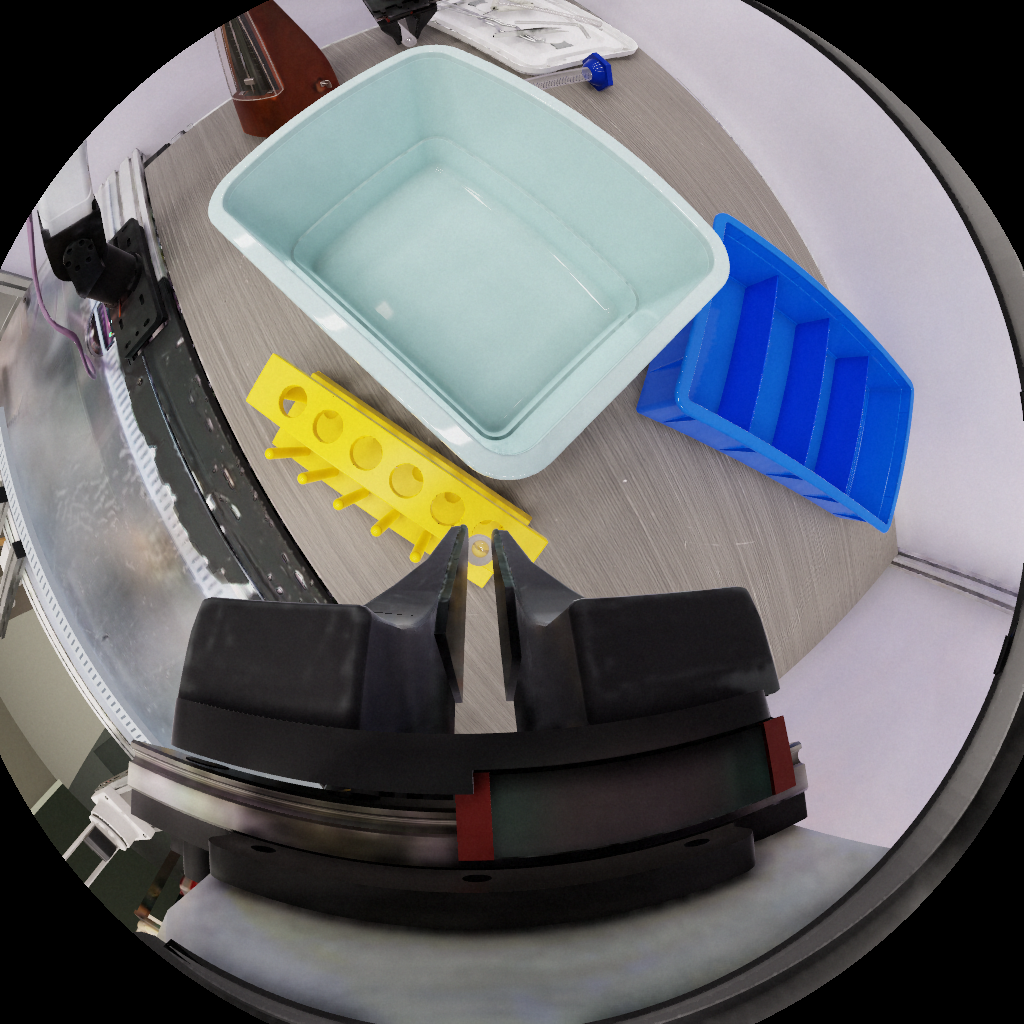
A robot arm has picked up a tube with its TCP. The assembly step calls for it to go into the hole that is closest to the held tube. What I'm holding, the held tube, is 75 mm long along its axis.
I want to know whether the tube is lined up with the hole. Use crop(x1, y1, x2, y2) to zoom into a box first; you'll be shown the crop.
crop(420, 500, 530, 610)
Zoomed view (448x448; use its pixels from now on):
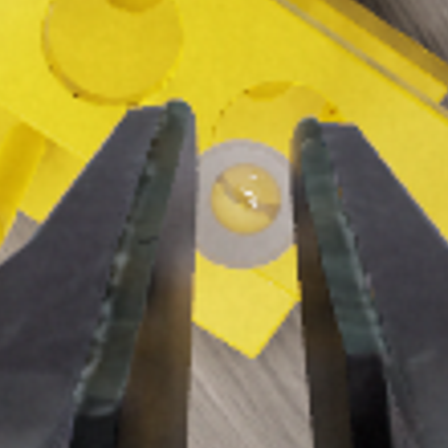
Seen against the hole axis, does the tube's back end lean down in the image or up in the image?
Up
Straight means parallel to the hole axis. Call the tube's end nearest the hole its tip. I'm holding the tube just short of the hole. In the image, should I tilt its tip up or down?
Up
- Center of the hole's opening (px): [280, 150]
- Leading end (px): [246, 198]
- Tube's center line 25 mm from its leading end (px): [244, 200]
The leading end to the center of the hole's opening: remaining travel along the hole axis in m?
Hard to tell when looking along the axis: roughly 0.0150 to 0.0410 m. A side view would settle it.
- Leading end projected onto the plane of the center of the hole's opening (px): [241, 148]
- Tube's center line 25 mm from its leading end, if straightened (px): [250, 251]
